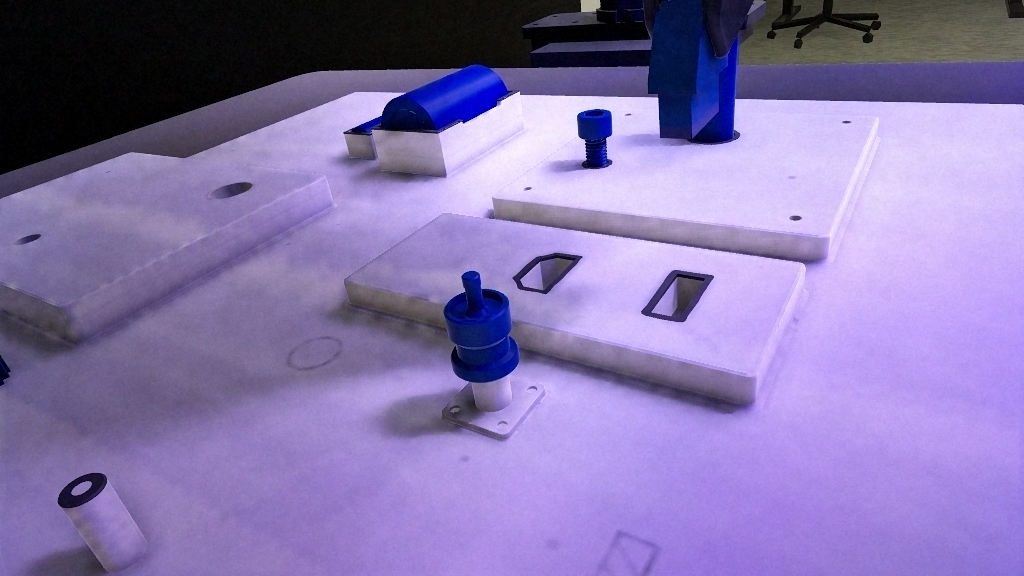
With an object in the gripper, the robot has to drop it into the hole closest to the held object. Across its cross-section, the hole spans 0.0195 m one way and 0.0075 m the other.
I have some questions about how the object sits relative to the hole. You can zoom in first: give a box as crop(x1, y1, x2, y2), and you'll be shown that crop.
crop(400, 0, 870, 470)
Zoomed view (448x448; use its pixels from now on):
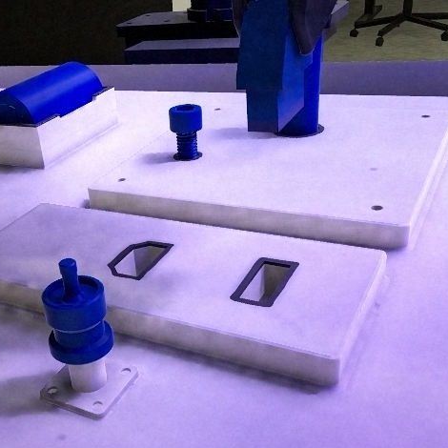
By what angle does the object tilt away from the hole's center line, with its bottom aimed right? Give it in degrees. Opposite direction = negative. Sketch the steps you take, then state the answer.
Bottom at [276, 118]
20 mm back along its center line: [275, 23]
If it were straight, that would be at [277, 23]
The difference has a component of 2.1 px left
At about 5.05 px/mm, that's 2.1 / 5.05 = 0.4 mm
Its tail end leans asin(0.4 / 20) = 1° that way, so its bottom points right
Final answer: 1
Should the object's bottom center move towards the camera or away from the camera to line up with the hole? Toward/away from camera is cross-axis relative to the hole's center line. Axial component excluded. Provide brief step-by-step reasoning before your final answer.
Bottom at [276, 118], hole at [265, 280]
Gap along the axis ≈ 41.7 mm
Pushed straight in, it lands at [275, 277]
Its miss has a component of 2.9 px away from the camera
Scale that way ≈ 2.03 px/mm
Offset = 2.9 / 2.03 = 1.4 mm
Final answer: Towards
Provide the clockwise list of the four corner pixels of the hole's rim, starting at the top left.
[264, 260], [291, 265], [266, 303], [236, 297]
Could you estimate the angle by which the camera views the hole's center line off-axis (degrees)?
58
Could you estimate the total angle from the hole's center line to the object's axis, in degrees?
1
